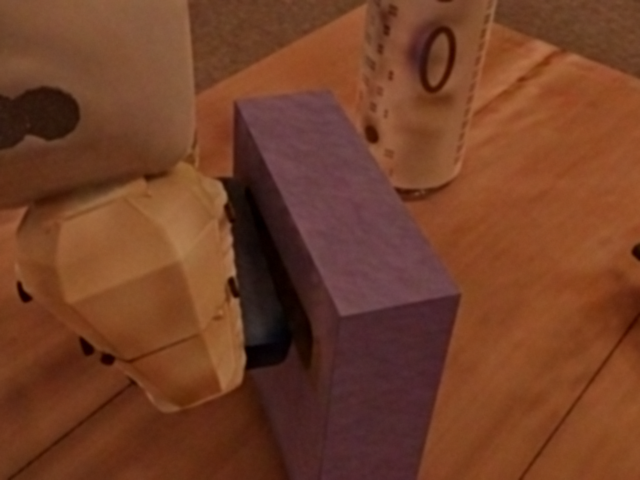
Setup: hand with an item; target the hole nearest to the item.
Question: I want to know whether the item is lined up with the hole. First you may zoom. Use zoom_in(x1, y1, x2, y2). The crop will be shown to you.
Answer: zoom_in(100, 100, 430, 430)
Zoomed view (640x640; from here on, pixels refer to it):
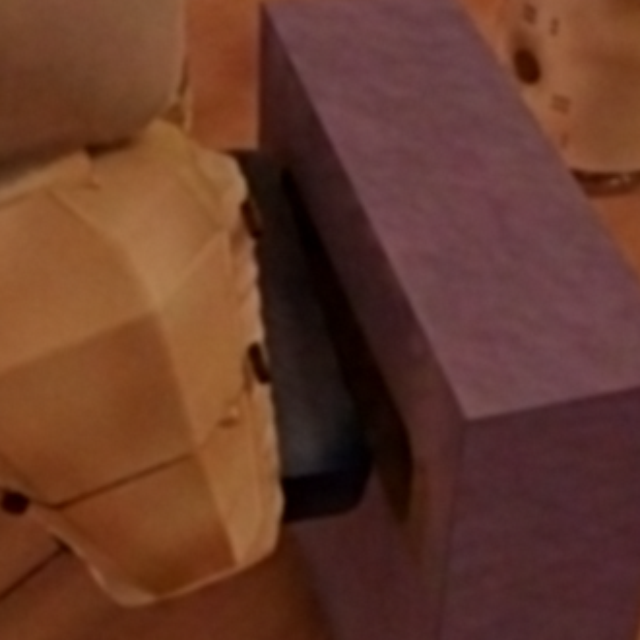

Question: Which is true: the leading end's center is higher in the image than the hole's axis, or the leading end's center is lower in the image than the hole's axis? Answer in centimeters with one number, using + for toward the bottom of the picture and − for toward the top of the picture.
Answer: -0.4

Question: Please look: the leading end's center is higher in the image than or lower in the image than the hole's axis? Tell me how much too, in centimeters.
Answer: 0.4 cm higher

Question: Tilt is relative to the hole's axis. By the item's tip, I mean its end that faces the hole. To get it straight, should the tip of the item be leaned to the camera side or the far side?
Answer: Lean it 3° to the camera side.

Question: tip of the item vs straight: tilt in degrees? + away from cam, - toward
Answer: +3°

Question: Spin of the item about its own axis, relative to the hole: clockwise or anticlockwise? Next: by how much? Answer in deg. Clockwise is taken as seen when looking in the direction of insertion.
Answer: 11° clockwise

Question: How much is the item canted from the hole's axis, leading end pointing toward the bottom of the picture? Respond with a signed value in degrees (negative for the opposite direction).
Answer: 3

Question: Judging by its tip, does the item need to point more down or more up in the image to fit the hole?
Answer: up
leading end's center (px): (317, 319)
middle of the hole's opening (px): (339, 333)
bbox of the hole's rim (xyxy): [279, 153, 415, 540]
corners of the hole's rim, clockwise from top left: (281, 153), (415, 449), (406, 540), (279, 242)
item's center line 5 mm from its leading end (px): (292, 321)
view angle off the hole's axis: 76°
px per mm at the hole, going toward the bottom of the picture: 5.3
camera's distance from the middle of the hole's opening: 33.1 cm
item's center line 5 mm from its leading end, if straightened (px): (291, 323)
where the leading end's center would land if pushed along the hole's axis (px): (334, 316)
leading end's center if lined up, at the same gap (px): (322, 336)
